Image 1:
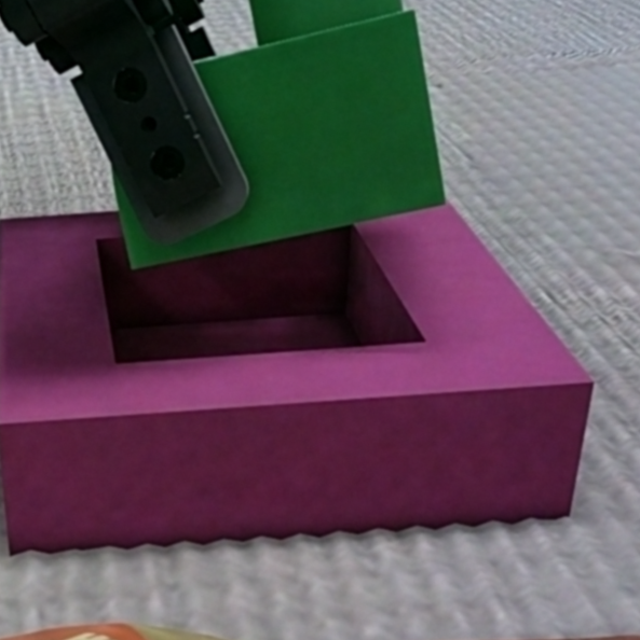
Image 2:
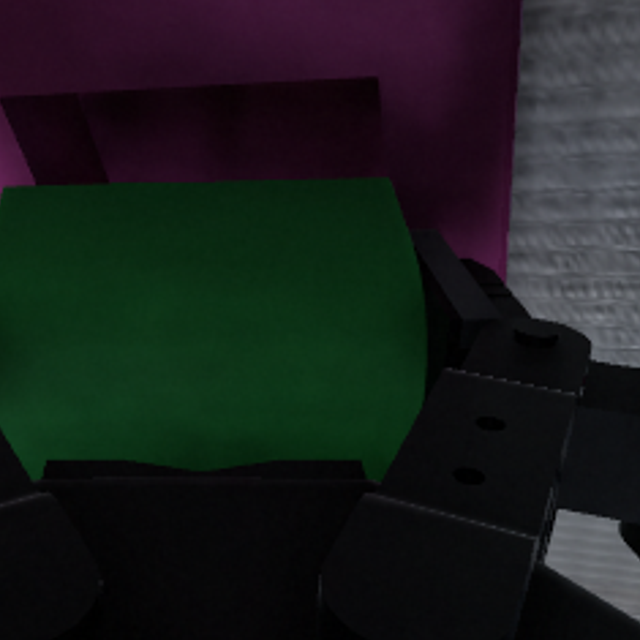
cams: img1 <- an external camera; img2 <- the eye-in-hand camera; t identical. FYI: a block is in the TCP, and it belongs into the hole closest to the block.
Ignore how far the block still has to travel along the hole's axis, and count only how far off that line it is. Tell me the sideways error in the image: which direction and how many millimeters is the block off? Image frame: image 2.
Right, 3 mm
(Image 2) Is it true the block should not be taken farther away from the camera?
Yes
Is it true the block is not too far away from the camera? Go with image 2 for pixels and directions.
No
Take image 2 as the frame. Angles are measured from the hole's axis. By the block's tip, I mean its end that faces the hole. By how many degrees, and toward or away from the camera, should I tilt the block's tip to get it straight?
16 degrees, toward the camera.
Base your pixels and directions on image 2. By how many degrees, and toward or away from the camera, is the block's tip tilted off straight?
16 degrees, away from the camera.
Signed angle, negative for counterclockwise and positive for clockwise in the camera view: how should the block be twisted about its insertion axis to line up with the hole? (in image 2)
-11°
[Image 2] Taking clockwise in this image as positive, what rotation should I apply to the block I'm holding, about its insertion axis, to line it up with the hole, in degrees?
-11°
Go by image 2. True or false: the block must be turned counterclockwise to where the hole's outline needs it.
True
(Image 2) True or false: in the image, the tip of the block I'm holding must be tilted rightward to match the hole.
True
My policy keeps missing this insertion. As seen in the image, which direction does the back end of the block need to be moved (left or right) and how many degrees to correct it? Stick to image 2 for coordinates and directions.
Left, 12 degrees
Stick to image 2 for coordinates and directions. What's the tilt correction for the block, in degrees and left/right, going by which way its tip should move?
12° right
